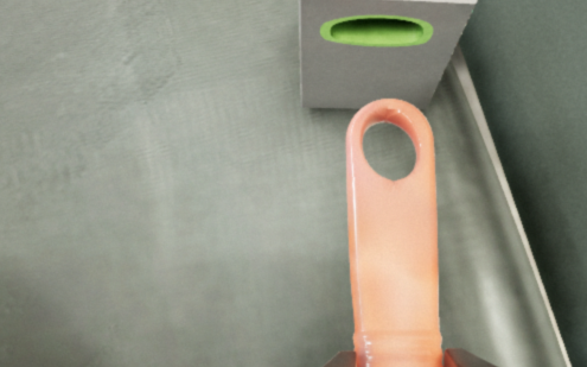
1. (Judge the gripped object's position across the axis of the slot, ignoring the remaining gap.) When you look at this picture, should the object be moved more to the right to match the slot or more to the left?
left
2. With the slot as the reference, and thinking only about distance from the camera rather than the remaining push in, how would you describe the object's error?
Further from the camera than the target
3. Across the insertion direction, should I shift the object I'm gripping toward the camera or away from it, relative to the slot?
I should shift it toward the camera.
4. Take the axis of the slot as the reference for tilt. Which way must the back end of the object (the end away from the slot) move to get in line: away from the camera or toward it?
Away from the camera
